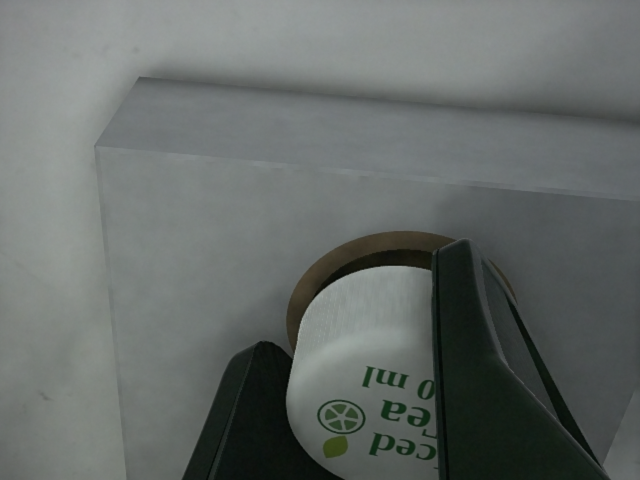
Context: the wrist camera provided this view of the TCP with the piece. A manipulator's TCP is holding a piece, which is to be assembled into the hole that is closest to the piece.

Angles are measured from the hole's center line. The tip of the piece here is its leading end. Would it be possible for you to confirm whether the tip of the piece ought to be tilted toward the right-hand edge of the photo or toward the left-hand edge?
It ought to be tilted toward the left-hand edge.
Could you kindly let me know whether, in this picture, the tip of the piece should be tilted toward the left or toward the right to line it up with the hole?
The tip should be tilted toward the left.
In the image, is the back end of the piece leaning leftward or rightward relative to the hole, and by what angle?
Leftward, 4°
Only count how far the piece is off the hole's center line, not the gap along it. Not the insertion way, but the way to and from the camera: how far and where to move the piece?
5 mm farther from the camera
